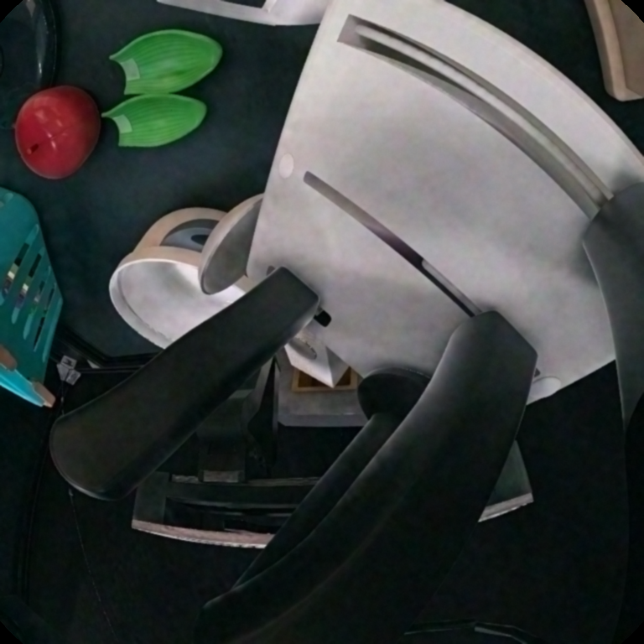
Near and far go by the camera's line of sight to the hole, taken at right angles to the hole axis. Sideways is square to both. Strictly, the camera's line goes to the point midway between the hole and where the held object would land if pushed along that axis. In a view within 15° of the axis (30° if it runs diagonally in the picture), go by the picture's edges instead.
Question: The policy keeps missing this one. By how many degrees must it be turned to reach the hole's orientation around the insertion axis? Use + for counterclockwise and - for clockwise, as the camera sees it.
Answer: 28°
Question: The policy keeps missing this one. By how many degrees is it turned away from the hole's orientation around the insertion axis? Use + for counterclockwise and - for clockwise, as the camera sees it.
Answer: -28°
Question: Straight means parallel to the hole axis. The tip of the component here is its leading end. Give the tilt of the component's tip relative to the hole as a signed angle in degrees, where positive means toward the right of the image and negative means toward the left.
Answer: -12°
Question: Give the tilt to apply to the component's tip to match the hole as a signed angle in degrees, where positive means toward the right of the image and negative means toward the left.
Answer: +12°
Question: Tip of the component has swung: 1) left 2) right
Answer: 1
